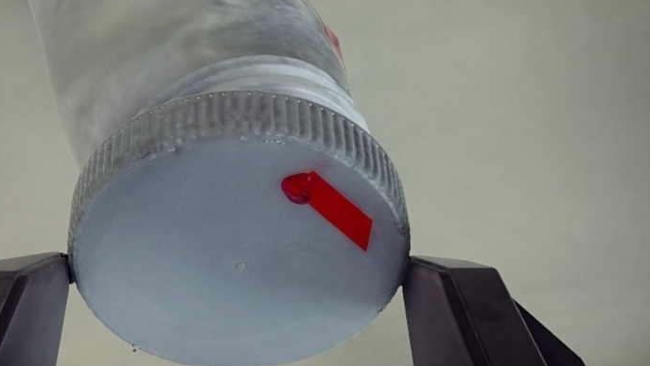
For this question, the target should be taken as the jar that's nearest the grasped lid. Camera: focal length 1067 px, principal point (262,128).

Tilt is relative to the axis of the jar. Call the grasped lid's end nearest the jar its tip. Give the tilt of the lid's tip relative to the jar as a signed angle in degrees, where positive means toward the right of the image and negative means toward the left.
+15.7°
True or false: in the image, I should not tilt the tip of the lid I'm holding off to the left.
False
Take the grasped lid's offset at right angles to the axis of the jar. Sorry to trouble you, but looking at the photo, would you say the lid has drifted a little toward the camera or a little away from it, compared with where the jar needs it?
toward
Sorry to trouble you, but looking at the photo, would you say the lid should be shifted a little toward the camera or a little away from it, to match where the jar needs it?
away
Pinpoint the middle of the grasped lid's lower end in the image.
(239,221)
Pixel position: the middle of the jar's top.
(248,194)
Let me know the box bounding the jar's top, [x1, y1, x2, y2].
[118, 85, 370, 292]
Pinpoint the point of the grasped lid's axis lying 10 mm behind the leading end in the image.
(240,269)
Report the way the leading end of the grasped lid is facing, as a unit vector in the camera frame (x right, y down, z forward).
[-0.03, -0.62, 0.78]
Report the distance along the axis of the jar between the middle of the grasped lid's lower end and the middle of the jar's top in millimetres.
11 mm
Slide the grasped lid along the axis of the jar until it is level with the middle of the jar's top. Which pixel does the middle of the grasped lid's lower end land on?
(218,177)
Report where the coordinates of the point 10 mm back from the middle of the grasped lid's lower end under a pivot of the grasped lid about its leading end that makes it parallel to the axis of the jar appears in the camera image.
(259,266)
